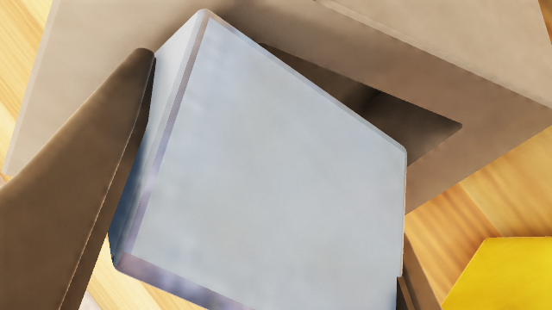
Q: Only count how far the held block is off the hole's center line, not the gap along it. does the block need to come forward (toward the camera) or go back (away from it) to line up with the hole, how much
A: back, 8.0 mm
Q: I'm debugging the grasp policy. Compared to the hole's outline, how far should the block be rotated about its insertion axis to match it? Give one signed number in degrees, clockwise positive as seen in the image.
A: -10°
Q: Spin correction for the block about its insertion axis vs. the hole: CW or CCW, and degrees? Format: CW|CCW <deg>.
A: CCW 10
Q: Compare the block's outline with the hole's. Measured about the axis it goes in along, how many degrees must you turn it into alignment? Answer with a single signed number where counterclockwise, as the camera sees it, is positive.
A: +10 degrees
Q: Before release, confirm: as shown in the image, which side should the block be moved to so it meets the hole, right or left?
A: Right
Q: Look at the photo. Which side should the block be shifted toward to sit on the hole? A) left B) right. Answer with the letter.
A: B
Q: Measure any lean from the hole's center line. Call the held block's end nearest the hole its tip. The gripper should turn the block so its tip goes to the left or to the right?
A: So the tip goes to the left.
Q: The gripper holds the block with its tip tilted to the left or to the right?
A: The tip is tilted to the right.
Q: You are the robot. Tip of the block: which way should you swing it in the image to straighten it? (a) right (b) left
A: b
